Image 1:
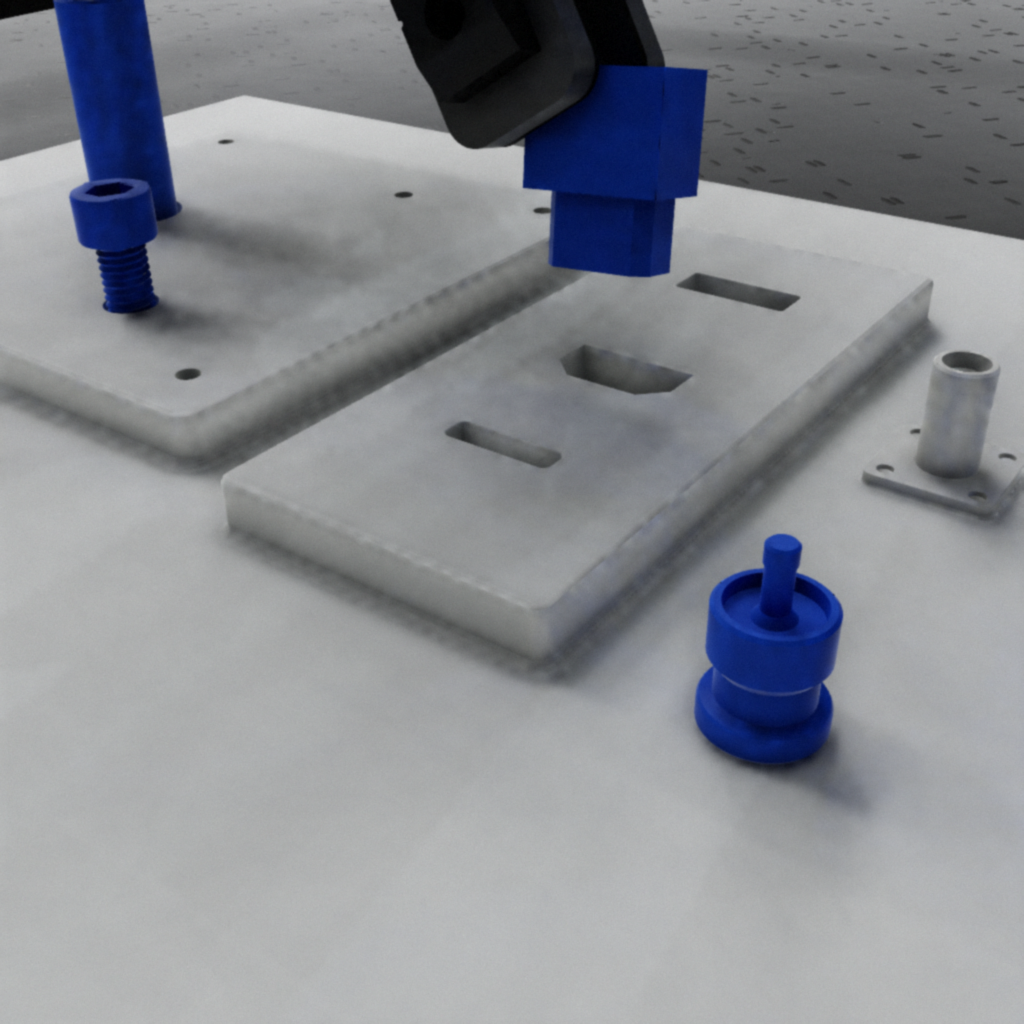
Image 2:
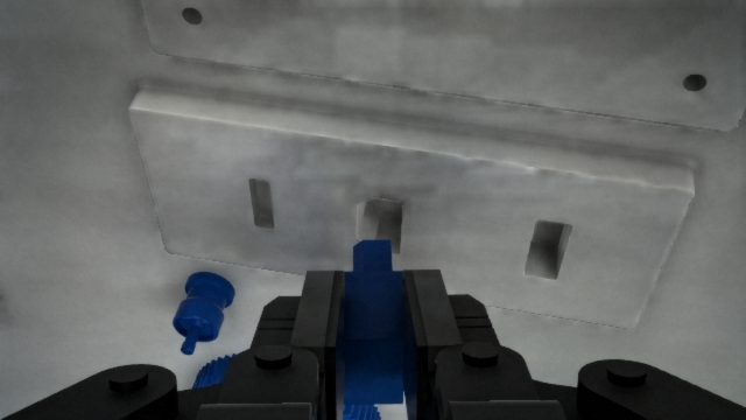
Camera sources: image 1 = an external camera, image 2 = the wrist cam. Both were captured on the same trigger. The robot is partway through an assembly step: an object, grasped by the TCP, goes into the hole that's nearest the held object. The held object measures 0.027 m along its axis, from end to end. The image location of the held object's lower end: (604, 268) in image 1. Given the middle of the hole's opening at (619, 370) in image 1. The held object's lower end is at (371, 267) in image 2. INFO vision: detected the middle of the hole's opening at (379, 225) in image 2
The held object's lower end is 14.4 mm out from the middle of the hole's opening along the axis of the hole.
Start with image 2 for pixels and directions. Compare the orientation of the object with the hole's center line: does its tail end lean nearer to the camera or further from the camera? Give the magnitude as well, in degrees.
Nearer, 7 degrees

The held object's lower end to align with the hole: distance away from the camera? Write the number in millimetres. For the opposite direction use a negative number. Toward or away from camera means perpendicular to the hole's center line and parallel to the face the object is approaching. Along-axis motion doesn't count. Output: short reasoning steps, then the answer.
Image 2: leading end at (371, 267), hole at (379, 225)
Image 1: leading end at (604, 268), hole at (619, 370)
Let g be the gap along the axis, d the offset away from image 2's camera, and s the offset to the right in image 2
s ≈ 0.4 mm
In image 2 it looks 8.8 mm out along the axis: 0.78 g + 0.63 d = 8.8
In image 1 it looks 14.1 mm out along the axis: 0.9 g - 0.26 d + 0.33 s = 14.1
Solving: g = 14.4 mm, d = -3.9 mm
Answer: 3.9

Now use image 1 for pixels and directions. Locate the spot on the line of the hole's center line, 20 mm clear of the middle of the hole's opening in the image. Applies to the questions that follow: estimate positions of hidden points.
(624, 236)

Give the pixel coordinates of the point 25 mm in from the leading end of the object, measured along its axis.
(616, 79)

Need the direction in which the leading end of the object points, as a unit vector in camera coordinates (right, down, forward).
[-0.04, 0.94, 0.33]

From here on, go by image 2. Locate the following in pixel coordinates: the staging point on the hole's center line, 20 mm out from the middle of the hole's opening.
(361, 298)

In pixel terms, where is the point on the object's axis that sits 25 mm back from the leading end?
(373, 365)

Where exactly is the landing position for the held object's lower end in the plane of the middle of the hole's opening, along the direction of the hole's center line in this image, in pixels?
(383, 215)

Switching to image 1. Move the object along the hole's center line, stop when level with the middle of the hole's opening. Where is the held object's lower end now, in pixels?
(601, 362)

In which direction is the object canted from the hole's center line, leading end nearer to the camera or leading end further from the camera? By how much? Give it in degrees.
Nearer, 13 degrees

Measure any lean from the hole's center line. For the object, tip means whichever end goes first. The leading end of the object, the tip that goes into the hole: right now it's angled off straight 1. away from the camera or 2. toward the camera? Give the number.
2
